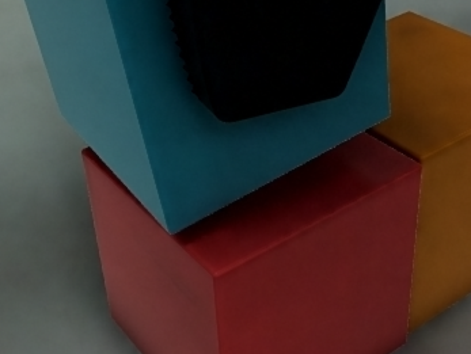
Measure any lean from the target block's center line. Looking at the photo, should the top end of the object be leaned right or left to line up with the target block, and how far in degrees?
Right, 5.8°

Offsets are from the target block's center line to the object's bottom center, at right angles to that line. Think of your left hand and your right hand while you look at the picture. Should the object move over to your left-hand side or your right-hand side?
It should move over to the right-hand side.

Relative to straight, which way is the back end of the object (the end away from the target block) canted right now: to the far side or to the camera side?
Camera side

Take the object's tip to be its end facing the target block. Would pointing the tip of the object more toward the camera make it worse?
No

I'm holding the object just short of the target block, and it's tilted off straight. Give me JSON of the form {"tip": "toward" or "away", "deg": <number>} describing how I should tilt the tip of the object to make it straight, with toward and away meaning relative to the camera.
{"tip": "toward", "deg": 3.3}

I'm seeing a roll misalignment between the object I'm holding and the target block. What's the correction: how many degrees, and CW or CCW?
3.9° CCW

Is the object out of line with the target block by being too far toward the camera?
No

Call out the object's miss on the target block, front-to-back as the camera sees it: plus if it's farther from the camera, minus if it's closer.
+4.9 mm
